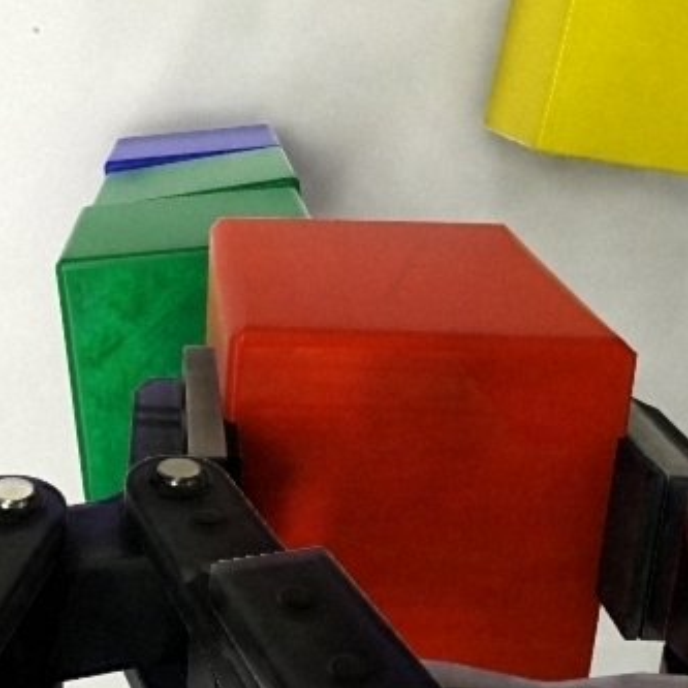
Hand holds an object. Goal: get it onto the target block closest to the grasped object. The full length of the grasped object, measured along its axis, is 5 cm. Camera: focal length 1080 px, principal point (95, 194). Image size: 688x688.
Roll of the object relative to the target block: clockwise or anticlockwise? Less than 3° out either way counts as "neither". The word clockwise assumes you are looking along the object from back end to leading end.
clockwise

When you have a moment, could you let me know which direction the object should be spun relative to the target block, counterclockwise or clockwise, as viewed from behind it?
Counterclockwise

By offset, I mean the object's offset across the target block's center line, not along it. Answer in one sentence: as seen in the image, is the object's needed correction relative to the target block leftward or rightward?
Its needed correction is leftward.

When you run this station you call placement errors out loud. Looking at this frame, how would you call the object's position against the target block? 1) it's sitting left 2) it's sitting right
2

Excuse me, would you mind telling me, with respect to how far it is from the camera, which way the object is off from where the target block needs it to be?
Too near the camera

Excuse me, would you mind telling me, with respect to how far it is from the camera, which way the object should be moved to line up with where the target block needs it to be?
Farther from the camera

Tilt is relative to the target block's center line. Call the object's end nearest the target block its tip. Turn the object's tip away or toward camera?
away

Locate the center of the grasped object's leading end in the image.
(350, 355)

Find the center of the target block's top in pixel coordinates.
(201, 379)

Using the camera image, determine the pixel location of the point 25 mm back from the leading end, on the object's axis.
(378, 423)

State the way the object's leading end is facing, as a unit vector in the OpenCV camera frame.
[0.06, -0.26, 0.96]

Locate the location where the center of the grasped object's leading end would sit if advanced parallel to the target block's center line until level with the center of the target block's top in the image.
(342, 337)

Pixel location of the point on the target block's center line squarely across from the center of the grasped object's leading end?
(201, 398)

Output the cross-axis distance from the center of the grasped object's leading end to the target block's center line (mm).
27
